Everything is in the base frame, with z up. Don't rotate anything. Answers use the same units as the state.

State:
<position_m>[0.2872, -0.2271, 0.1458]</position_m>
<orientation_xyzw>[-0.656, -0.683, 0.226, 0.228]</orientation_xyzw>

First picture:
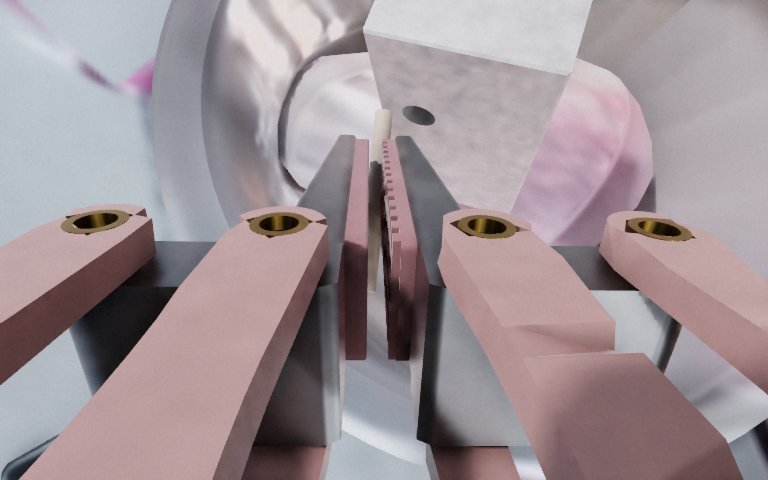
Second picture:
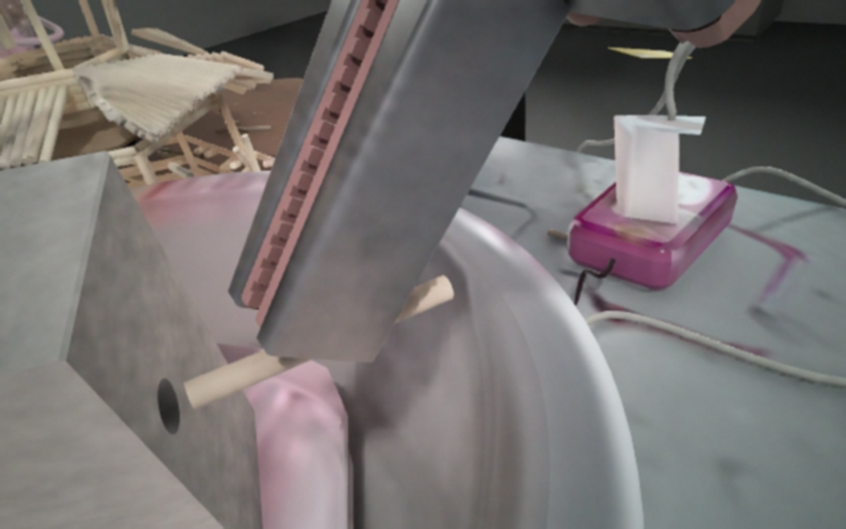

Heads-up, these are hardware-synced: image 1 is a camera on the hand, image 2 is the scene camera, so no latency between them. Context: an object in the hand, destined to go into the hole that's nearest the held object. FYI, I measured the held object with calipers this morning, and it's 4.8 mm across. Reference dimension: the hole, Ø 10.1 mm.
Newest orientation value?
[-0.656, -0.683, 0.226, 0.228]
